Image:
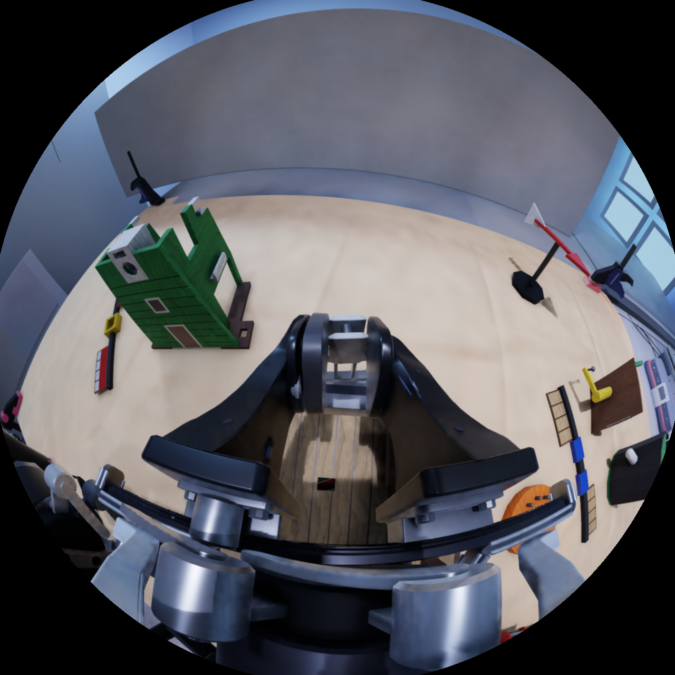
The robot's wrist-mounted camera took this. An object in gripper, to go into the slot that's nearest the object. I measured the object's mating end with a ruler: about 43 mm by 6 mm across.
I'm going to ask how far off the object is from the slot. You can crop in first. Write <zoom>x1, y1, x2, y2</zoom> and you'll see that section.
<zoom>260, 290, 400, 430</zoom>
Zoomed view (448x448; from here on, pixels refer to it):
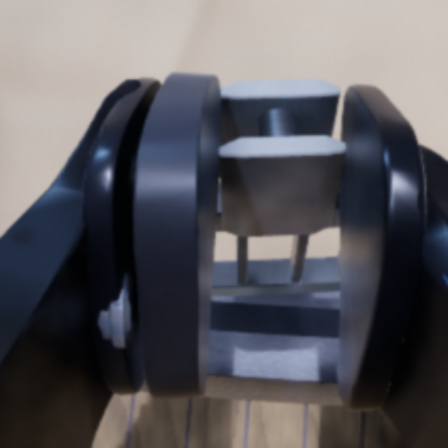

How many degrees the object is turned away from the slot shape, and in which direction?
6° counterclockwise

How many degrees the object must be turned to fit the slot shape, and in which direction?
6° clockwise

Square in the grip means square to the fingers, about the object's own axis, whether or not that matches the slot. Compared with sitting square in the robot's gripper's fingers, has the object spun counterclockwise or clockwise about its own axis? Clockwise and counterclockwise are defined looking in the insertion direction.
counterclockwise

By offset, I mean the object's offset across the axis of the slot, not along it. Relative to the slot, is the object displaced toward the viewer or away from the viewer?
Away from the viewer

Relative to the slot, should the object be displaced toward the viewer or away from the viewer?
Toward the viewer

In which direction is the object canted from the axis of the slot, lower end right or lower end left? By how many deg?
0 degrees
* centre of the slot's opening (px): (273, 319)
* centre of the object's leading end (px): (267, 288)
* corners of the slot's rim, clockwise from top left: (180, 298), (368, 310), (367, 339), (177, 327)
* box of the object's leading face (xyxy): [172, 275, 362, 299]
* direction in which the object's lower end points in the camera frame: [-0.01, 0.52, 0.85]
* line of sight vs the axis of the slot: 19 degrees
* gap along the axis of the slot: 14 mm
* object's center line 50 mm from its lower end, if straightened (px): (275, 171)
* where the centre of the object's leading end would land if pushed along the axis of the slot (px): (265, 310)
